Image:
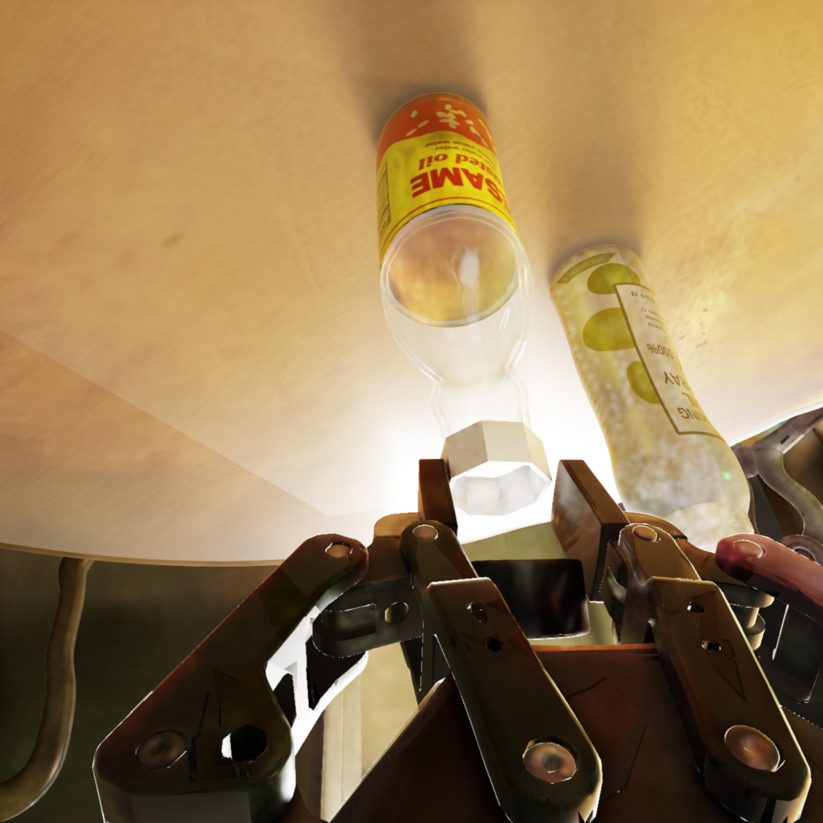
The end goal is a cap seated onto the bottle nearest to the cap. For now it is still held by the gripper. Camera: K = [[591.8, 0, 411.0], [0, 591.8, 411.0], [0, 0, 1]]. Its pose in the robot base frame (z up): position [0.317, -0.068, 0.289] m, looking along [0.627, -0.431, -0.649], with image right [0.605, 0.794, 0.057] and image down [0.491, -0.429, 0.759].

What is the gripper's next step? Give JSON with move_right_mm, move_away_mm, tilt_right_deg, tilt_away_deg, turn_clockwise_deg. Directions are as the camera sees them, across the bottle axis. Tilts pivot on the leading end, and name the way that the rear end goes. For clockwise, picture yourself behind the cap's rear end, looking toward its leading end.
{"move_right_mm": -0.2, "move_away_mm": 0.0, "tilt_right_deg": 6, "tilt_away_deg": -24, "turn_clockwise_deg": 0}
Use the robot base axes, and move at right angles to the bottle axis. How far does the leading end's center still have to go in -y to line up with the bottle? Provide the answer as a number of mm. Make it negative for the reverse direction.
+0.2
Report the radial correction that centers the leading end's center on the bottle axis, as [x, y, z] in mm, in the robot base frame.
[-0.1, -0.2, 0.0]
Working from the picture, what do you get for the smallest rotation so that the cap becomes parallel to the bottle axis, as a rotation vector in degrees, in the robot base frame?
[-16, -18, 0]
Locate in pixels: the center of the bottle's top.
(497, 491)
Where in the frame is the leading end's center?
(510, 560)
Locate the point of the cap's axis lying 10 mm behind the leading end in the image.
(513, 602)
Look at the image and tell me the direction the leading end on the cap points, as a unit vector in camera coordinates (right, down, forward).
[-0.02, -0.96, 0.28]
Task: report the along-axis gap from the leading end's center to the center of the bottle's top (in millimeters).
20.8 mm
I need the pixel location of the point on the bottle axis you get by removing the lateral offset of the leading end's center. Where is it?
(509, 561)
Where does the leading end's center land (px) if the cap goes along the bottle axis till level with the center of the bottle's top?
(498, 491)
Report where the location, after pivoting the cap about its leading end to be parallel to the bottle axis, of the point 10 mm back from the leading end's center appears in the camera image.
(517, 599)
